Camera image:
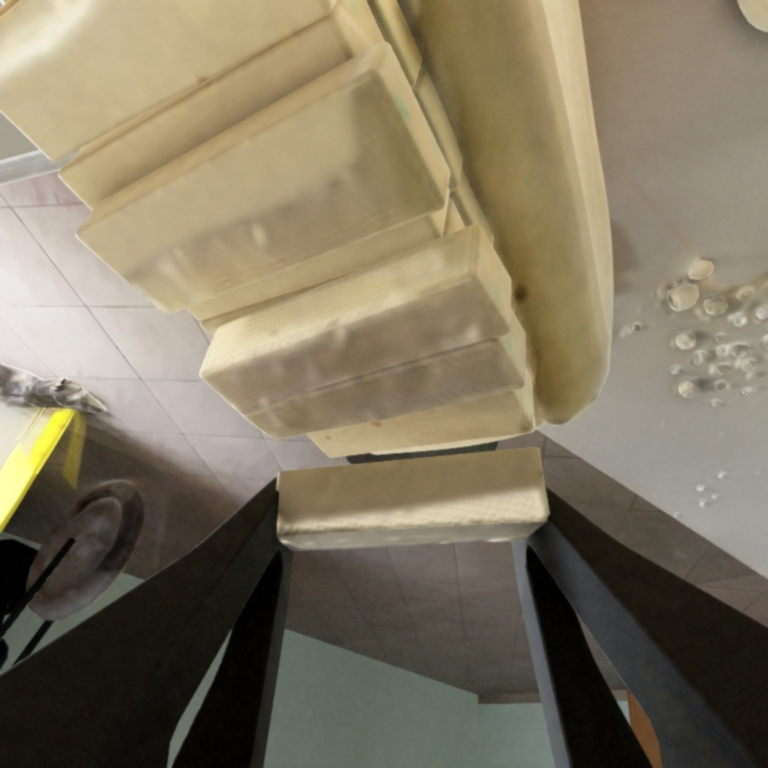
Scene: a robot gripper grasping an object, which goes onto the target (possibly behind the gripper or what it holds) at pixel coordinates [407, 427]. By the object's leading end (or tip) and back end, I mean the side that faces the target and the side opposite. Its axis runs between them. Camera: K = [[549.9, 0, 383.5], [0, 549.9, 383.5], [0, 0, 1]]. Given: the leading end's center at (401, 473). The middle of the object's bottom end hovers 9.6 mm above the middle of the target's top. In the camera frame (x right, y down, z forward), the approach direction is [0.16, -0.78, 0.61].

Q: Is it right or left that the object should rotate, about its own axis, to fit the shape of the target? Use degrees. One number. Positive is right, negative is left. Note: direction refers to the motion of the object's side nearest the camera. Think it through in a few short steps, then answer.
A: Across its leading end, its midline runs from (278, 484) to (538, 461)
Matched to the target, that would run from (293, 492) to (534, 450)
So it's rolled about 14° right
Final answer: -14
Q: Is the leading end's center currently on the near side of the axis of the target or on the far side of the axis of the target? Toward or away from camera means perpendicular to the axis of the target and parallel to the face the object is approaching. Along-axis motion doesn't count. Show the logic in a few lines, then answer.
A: Leading end at (401, 473), target at (407, 427)
Gap along the axis ≈ 9.6 mm
Pushed straight on, it lands at (408, 432)
Its miss has a component of 5.1 px to the far side
Scale that way ≈ 2.67 px/mm
Offset = 5.1 / 2.67 = 1.9 mm
Final answer: Far side
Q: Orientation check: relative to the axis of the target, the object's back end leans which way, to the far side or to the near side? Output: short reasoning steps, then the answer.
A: If it were straight, the object would be seen about 61° from end-on
It's seen about 72° from end-on
Its back end leans 72 - 61 = 11° to the far side, so its leading end points to the near side
Final answer: Far side
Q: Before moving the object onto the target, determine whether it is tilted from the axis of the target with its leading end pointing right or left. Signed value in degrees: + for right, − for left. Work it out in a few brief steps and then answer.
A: Leading end at (401, 473)
10 mm back along its center line: (403, 524)
If it were straight, that would be at (394, 520)
The difference has a component of 9.5 px right
At about 5.36 px/mm, that's 9.5 / 5.36 = 1.8 mm
Its back end leans asin(1.8 / 10) = 10° that way, so its leading end points left
Final answer: -10
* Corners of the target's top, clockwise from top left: (291, 422), (511, 384), (536, 433), (329, 460)
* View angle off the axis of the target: 57 deg
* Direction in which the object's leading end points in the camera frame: [-0.01, -0.89, 0.46]
